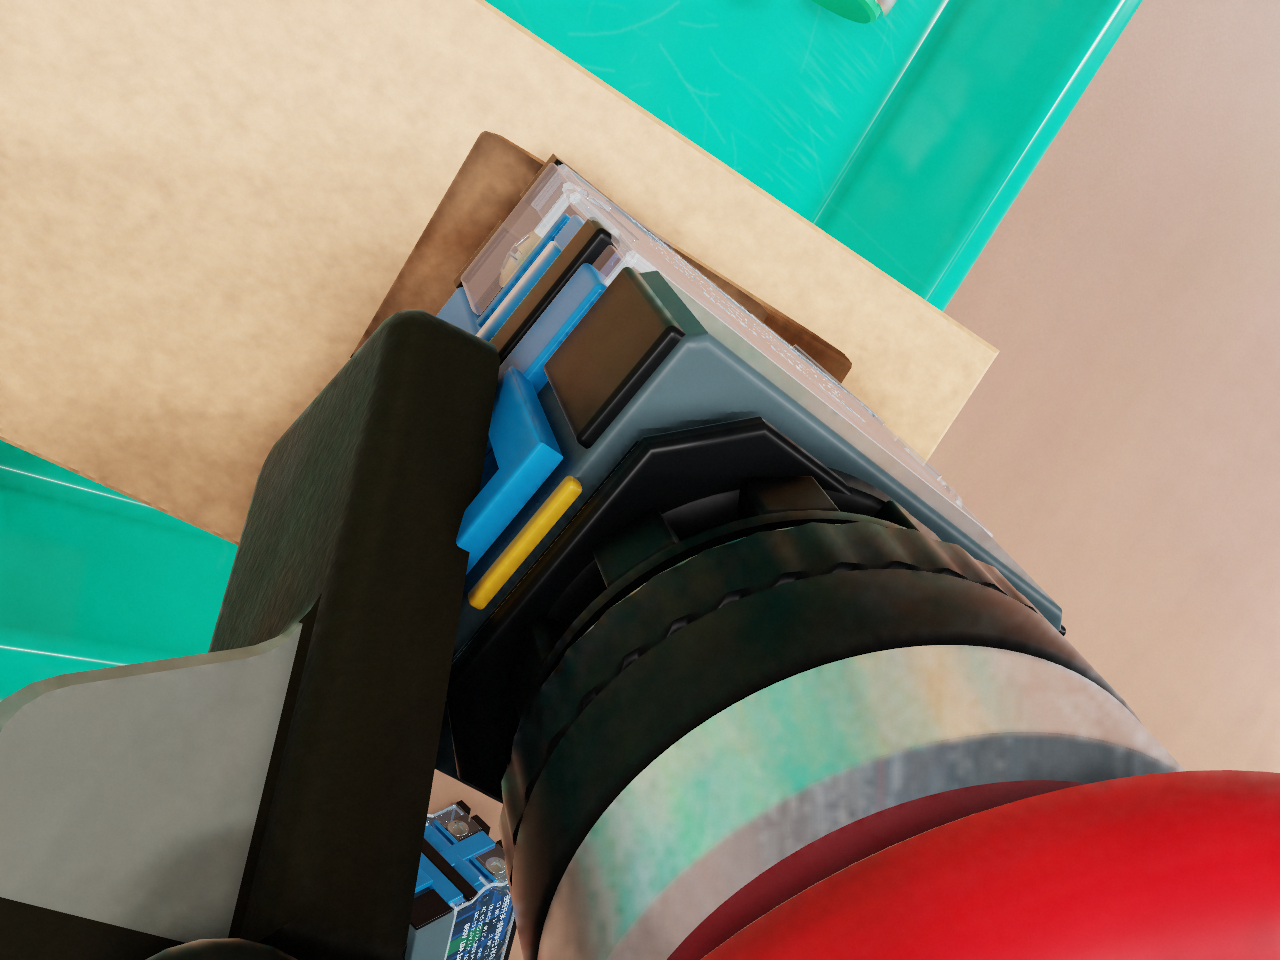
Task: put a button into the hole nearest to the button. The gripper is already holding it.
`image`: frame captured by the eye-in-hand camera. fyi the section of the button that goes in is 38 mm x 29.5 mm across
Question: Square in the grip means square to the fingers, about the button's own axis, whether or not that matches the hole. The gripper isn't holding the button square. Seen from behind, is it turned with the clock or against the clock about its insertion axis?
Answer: It's turned with the clock.
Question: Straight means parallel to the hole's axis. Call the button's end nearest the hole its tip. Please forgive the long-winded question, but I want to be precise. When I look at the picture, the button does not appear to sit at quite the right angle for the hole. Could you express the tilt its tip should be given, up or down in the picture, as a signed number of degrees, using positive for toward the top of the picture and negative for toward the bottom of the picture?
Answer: -5°
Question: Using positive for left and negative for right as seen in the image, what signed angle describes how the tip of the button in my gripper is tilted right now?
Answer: -3°
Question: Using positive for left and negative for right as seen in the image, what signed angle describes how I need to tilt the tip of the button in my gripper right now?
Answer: 3°
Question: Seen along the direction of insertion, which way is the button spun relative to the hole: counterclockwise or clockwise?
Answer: It's spun clockwise.
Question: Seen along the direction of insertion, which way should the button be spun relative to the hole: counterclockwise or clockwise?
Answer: It should be spun counterclockwise.
